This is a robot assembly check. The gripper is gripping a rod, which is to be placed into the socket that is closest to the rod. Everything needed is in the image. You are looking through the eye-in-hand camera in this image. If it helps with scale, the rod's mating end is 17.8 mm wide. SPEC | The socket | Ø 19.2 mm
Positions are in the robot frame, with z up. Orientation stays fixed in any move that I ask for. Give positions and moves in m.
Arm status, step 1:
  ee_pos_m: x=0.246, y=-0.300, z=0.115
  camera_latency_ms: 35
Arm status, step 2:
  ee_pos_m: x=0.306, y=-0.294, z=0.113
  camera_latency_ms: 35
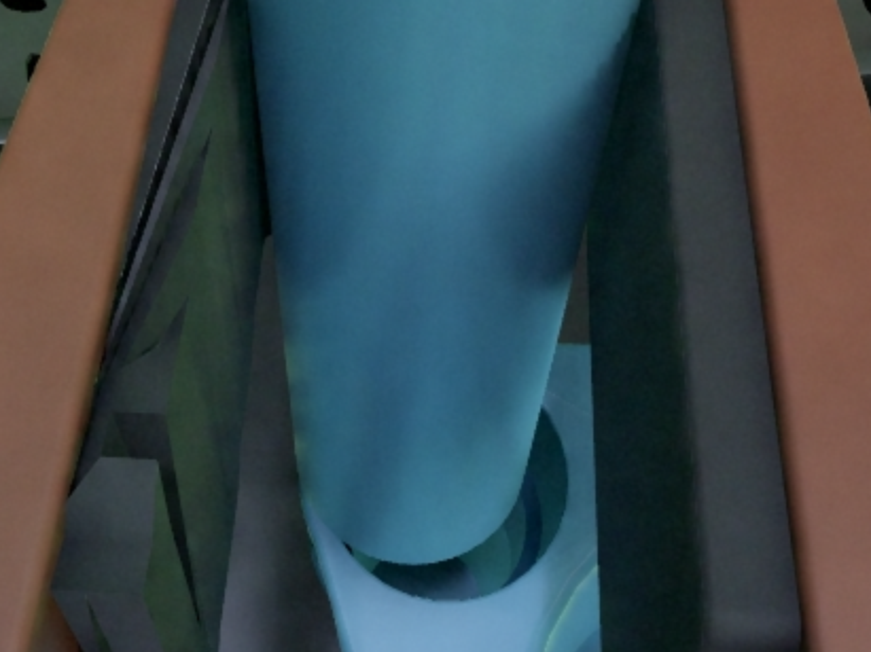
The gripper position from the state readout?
x=0.306, y=-0.294, z=0.113
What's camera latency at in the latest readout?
35 ms
